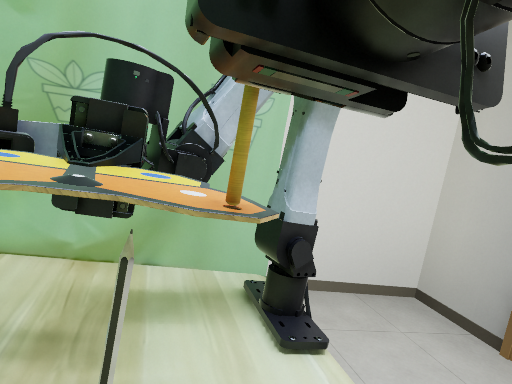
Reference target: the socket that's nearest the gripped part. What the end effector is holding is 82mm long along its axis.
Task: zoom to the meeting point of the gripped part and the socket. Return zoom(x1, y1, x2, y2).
zoom(170, 130, 270, 230)
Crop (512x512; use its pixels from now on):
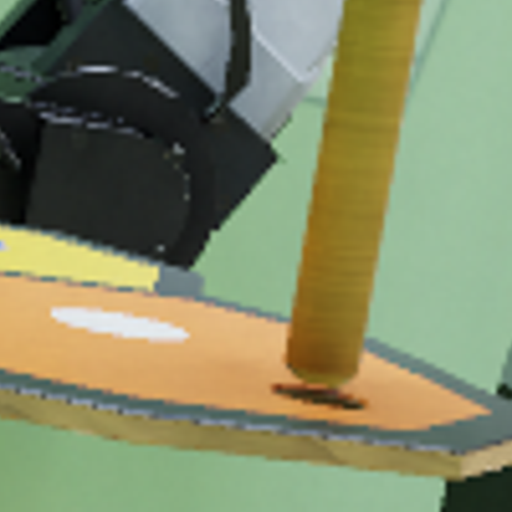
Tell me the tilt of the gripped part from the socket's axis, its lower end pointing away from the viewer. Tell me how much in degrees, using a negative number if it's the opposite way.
0
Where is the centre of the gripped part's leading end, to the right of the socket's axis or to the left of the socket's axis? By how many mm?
0.4 mm left
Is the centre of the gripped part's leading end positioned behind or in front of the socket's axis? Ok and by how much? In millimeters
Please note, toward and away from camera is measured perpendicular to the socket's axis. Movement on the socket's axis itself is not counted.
Can't tell exactly from this view: probably between 8.0 mm in front and 6.0 mm behind. I'd look again from closer, or from another side.
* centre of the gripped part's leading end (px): [318, 381]
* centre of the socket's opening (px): [320, 397]
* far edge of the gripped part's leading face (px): [319, 375]
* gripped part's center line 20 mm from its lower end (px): [350, 192]
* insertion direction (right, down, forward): [-0.19, 0.98, 0.12]
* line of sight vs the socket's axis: 80 deg
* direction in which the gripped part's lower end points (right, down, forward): [-0.17, 0.98, 0.12]
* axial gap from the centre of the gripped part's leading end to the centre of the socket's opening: 1.3 mm
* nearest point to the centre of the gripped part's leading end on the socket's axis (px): [322, 385]
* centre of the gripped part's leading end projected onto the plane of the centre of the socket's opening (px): [316, 394]
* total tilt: 1 deg
